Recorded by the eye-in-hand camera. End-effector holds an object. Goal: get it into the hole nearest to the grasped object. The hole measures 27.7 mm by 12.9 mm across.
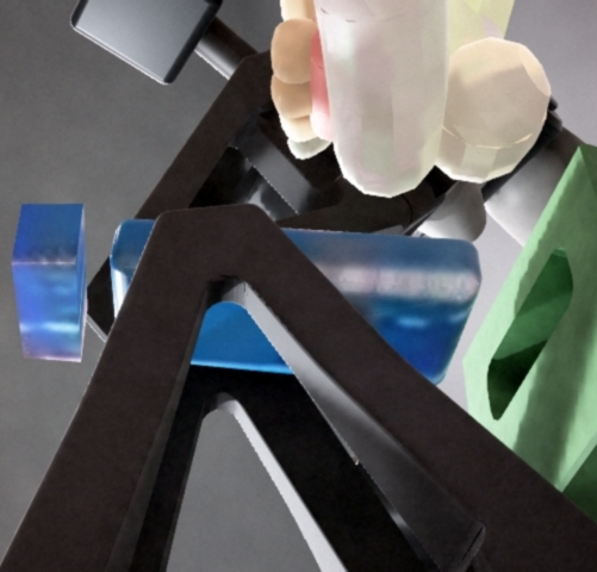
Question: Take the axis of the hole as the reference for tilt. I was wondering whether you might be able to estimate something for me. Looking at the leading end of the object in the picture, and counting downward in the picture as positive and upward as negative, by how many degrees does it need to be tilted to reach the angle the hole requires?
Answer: +10°
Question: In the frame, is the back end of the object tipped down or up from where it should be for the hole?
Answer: down
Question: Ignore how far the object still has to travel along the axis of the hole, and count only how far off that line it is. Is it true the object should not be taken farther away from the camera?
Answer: Yes
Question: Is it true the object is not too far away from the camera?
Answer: No
